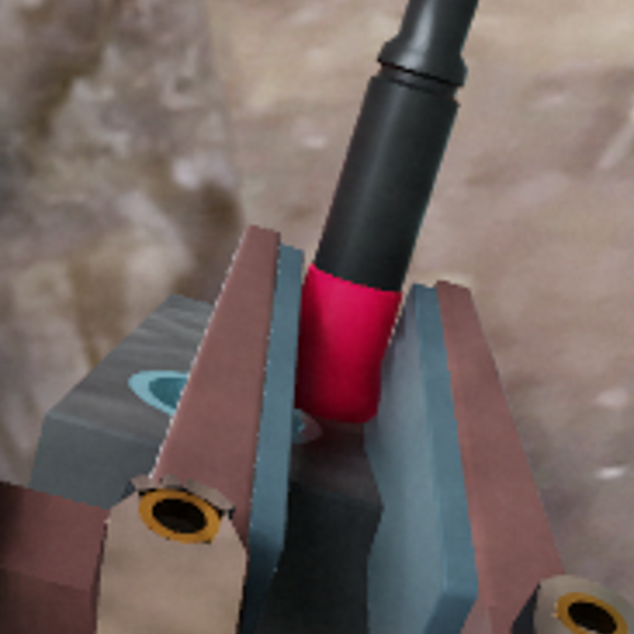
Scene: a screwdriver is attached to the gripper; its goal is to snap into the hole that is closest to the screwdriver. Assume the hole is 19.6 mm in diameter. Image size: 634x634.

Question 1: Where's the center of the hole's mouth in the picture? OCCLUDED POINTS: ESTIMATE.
(225, 405)
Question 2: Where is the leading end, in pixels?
(318, 402)
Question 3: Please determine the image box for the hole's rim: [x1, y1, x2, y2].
[147, 377, 303, 435]
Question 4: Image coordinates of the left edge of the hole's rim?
(148, 383)
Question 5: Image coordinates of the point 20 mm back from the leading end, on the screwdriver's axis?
(367, 243)
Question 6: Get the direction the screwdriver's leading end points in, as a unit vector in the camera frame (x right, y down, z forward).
[-0.29, 0.93, 0.23]
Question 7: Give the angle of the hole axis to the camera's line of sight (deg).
75.6
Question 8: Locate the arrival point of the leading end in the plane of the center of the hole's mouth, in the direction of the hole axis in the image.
(310, 430)
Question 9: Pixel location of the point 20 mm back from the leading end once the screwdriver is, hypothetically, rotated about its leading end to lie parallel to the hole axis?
(365, 243)
